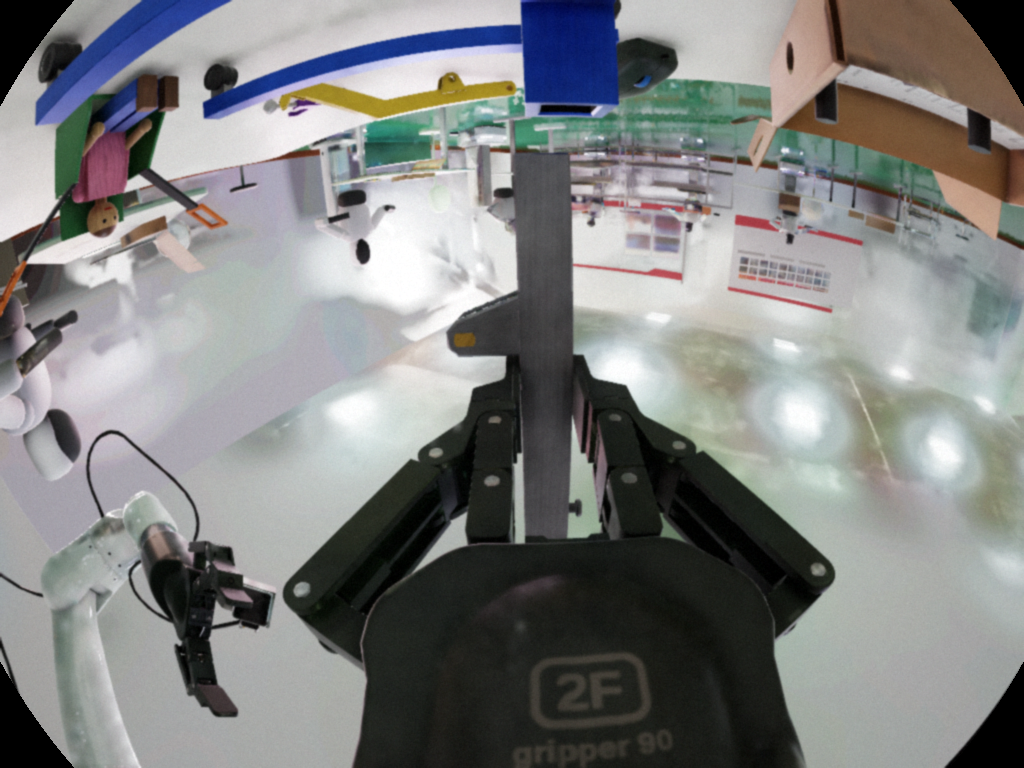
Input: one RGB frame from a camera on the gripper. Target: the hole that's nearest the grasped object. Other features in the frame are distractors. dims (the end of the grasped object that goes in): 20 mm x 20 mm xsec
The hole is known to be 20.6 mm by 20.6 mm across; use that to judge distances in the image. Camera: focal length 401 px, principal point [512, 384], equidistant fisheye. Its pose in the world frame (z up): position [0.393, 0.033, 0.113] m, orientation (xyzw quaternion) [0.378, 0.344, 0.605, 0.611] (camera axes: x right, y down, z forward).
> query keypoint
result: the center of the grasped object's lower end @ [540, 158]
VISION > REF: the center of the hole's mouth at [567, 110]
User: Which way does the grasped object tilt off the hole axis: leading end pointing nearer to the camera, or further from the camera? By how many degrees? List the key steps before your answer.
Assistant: If it were straight, the grasped object would be seen about 86° from end-on
It's seen about 78° from end-on
Its back end leans 86 - 78 = 8° nearer to the camera, so its leading end points further from the camera
Answer: 8° further

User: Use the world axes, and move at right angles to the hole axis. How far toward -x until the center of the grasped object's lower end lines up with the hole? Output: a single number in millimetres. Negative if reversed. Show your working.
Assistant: Move to the right ≈ 10.9 mm, along [-0.07, 1.00, 0.00]
Move further from the camera ≈ 3.5 mm, along [1.00, 0.07, 0.00]
x: 10.9 × -0.07 + 3.5 × 1.0 = 2.7 mm
Answer: -2.7

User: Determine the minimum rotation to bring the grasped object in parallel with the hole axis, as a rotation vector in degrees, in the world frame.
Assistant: [0, 9, 0]

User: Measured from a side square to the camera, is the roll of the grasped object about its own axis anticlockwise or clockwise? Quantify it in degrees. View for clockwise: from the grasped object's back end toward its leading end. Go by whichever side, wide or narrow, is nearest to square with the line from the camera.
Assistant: 3° clockwise

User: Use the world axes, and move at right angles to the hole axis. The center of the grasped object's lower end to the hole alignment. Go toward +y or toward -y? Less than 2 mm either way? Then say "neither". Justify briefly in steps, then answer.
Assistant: Move to the right ≈ 10.9 mm, along [-0.07, 1.00, 0.00]
Move further from the camera ≈ 3.5 mm, along [1.00, 0.07, 0.00]
y: 10.9 × 1.0 + 3.5 × 0.07 = 11.1 mm
Answer: +y

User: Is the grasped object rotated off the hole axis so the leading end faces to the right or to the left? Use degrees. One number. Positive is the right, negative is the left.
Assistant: -1

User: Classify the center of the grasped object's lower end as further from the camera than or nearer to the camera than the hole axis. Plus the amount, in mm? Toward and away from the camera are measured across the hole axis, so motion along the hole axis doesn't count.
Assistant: Can't tell exactly from this view: probably between 8.0 mm nearer and 2.0 mm further. A closer look or another angle would help.

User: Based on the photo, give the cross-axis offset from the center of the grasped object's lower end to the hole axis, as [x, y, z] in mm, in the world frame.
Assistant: [2.7, 11.1, 0.0]

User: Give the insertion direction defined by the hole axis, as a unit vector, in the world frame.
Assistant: [0.00, 0.00, -1.00]

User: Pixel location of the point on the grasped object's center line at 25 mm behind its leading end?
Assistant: [542, 222]

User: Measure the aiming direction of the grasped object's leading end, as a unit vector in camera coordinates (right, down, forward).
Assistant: [-0.04, -0.94, -0.34]

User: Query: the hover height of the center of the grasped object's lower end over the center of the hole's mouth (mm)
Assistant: 19.4

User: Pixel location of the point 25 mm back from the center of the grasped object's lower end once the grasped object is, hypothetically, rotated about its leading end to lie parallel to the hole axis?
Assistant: [541, 222]

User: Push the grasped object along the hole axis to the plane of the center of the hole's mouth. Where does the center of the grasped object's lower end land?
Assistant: [538, 109]
